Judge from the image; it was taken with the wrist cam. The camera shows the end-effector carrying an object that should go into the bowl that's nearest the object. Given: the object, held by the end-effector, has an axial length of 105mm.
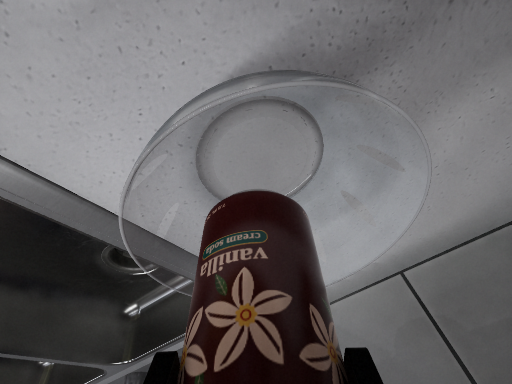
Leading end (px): (256, 218)
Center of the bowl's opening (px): (282, 234)
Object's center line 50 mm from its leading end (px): (259, 306)
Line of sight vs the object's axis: 48 deg
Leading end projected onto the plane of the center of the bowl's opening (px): (255, 209)
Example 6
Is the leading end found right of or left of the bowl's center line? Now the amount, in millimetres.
Left, 12.9 mm
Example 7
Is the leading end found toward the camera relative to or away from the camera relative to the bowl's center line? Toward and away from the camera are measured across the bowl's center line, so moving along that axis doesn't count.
Toward
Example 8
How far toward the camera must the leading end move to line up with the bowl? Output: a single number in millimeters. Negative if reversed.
-29.7
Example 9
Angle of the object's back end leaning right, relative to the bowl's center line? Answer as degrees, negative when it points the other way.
-8
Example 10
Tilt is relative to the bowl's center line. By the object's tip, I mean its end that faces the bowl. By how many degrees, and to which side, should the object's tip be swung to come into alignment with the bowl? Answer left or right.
8 degrees, left
